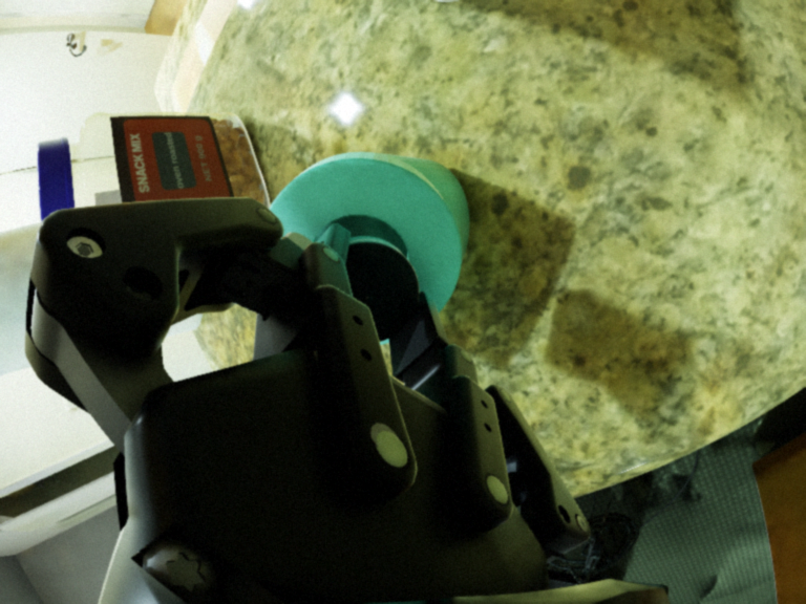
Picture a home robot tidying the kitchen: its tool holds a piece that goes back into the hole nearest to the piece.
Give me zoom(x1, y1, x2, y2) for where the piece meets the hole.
zoom(250, 150, 480, 380)
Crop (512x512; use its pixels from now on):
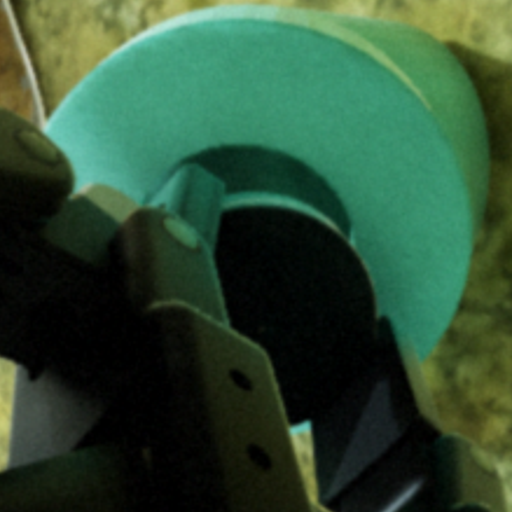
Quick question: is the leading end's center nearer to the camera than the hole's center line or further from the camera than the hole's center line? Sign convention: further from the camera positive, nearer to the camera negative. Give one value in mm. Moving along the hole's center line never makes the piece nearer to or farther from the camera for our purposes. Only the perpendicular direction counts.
6.1
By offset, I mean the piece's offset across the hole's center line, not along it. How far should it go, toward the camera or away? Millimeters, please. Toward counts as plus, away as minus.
+6.1 mm
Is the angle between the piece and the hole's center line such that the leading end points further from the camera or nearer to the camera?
further
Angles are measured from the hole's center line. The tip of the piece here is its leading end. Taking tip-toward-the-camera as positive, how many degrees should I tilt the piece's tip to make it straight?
11 degrees
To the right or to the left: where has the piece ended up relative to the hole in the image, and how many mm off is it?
To the right, 3.0 mm
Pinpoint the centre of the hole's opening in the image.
[241, 252]
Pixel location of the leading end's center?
[252, 301]
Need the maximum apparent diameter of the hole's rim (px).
223
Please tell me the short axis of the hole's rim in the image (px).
204
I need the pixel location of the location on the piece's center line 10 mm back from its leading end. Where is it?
[258, 319]
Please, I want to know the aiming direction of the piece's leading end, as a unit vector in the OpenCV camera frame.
[-0.20, -0.35, 0.92]
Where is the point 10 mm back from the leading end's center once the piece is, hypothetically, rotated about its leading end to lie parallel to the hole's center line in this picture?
[250, 328]
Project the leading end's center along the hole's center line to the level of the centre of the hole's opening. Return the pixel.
[254, 283]
